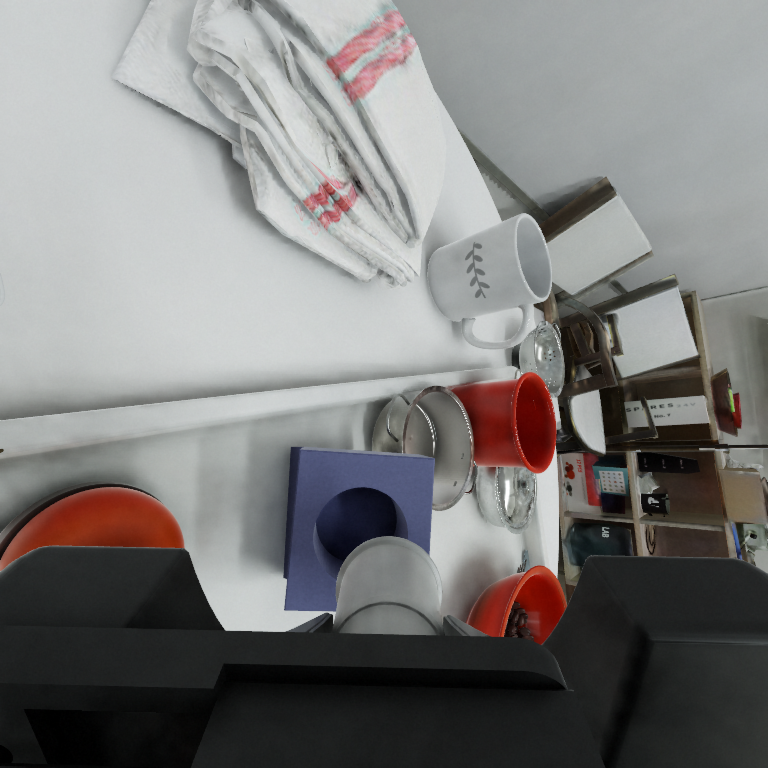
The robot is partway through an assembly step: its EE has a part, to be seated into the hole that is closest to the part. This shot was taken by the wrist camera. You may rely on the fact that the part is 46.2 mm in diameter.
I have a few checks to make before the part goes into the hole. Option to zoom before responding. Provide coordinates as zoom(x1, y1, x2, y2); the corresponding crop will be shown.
zoom(260, 450, 550, 740)
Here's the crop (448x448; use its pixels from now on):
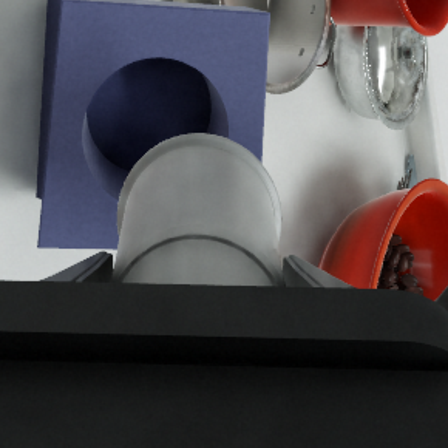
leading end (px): [199, 214]
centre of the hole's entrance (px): [156, 132]
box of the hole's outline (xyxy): [82, 57, 228, 209]
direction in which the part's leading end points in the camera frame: [0.02, 0.05, 1.00]
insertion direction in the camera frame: [-0.13, 0.12, 0.98]
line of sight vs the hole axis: 14°

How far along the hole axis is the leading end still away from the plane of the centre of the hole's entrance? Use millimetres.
Can't tell exactly from nearly end-on: probably 23 to 47 mm. A look from the side would settle it.
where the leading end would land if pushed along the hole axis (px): [184, 173]

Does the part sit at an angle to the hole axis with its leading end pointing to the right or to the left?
right

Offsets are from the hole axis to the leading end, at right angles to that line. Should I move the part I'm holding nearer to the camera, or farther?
I should move it nearer.

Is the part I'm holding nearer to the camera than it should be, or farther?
It's farther than it should be.
